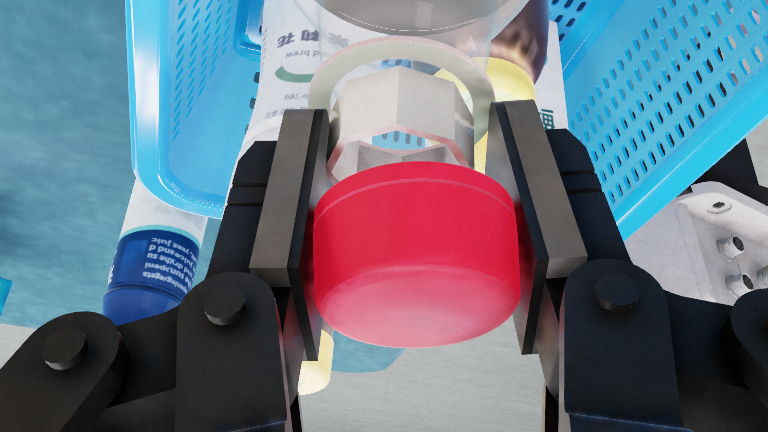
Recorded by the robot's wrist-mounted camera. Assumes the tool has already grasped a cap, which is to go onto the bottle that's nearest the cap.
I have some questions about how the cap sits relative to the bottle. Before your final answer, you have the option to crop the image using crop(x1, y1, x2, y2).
crop(250, 50, 570, 370)
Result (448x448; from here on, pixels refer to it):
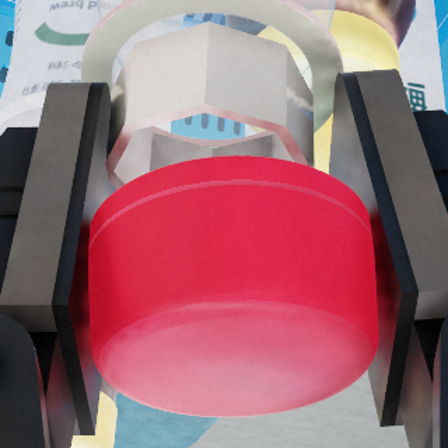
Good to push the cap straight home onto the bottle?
Not yet. Tilt the cap's rear end 4.0 deg left, pivoting on its leading end. Move the cap 2.8 mm left and 3.5 mm to the far side. Then guide it straight on.
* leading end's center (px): (229, 236)
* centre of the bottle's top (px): (206, 173)
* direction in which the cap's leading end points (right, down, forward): [-0.02, -0.85, 0.53]
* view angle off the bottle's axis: 54.0 deg
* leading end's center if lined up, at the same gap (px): (202, 252)
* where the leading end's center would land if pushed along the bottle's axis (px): (231, 156)
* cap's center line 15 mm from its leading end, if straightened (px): (224, 361)
